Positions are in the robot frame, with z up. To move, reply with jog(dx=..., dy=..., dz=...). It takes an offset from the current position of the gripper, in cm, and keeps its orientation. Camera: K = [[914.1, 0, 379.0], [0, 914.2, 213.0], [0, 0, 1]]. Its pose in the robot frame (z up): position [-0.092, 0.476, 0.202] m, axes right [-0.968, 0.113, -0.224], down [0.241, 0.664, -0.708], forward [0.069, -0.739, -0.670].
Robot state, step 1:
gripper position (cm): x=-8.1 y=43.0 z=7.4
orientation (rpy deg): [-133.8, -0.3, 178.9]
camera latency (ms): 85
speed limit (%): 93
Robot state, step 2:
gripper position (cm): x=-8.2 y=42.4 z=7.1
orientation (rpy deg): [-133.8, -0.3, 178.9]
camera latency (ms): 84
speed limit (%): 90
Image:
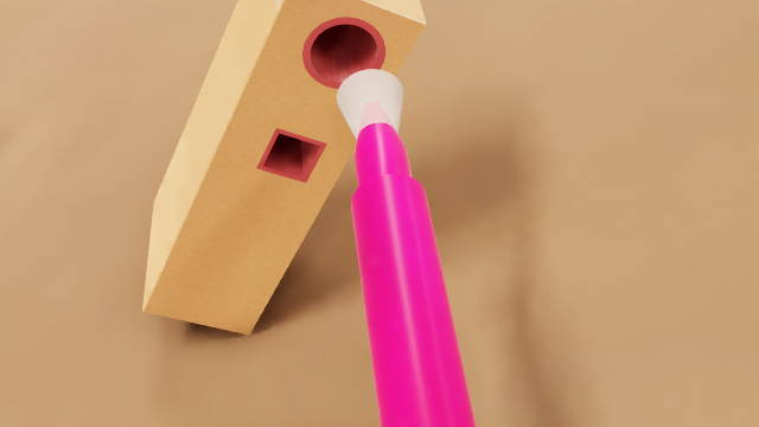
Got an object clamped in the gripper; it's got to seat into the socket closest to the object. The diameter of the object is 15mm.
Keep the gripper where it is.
jog(dx=0.0, dy=0.0, dz=0.0)
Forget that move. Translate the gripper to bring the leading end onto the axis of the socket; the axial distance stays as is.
jog(dx=0.4, dy=0.0, dz=0.2)
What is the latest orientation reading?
[-133.8, -0.3, 178.9]
